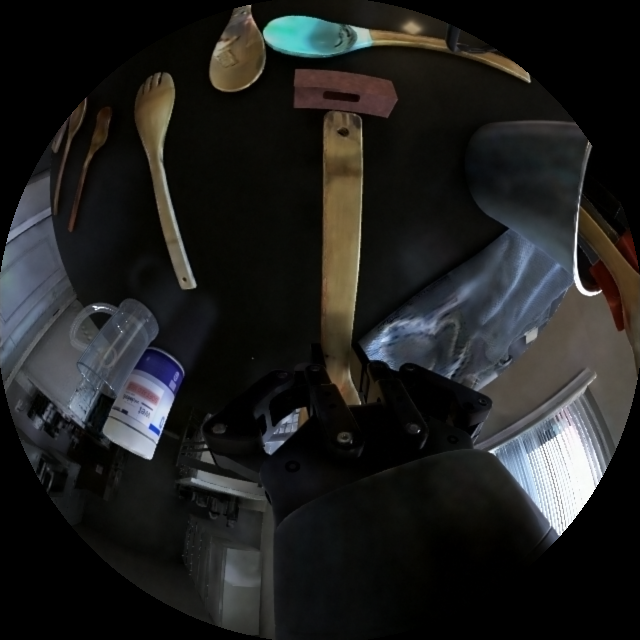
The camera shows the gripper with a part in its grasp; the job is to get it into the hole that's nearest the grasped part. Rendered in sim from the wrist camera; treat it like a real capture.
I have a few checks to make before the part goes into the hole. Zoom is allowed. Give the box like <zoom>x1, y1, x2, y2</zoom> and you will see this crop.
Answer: <zoom>230, 50, 420, 240</zoom>
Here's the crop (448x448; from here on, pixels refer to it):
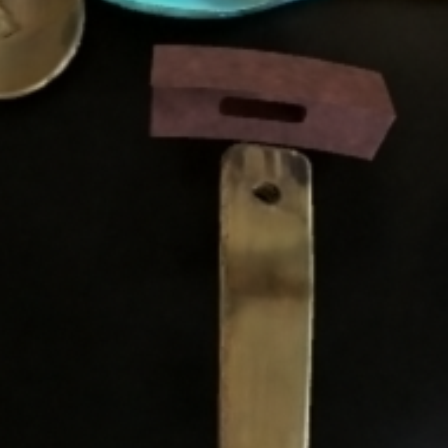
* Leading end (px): [266, 149]
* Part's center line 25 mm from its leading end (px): [266, 219]
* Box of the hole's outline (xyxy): [216, 95, 310, 124]
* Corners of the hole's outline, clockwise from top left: [220, 95], [310, 106], [303, 124], [216, 115]
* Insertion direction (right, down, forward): [-0.01, -1.00, -0.09]
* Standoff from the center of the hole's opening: 20.5 mm
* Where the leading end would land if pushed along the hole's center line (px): [262, 110]
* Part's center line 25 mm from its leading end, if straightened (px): [272, 207]

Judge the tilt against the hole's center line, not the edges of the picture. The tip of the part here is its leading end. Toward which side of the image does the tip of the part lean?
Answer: Right

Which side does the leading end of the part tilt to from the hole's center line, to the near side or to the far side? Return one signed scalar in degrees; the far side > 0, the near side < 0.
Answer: -14.6
